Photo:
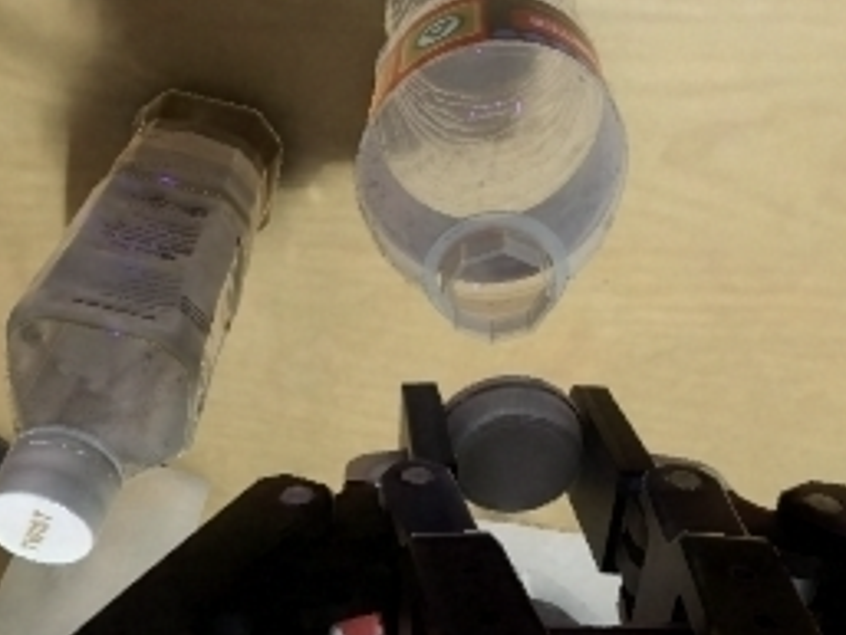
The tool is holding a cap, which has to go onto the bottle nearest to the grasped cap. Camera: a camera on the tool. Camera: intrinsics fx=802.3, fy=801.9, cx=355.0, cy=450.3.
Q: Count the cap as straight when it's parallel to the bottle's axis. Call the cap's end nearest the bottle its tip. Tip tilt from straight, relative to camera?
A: 9° away from the camera.
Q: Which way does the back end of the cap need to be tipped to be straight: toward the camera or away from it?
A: The back end needs to be tipped away from the camera.
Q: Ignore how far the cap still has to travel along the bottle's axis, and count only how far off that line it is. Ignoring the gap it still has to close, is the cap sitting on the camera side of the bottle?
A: No
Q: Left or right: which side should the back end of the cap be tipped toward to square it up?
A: Left
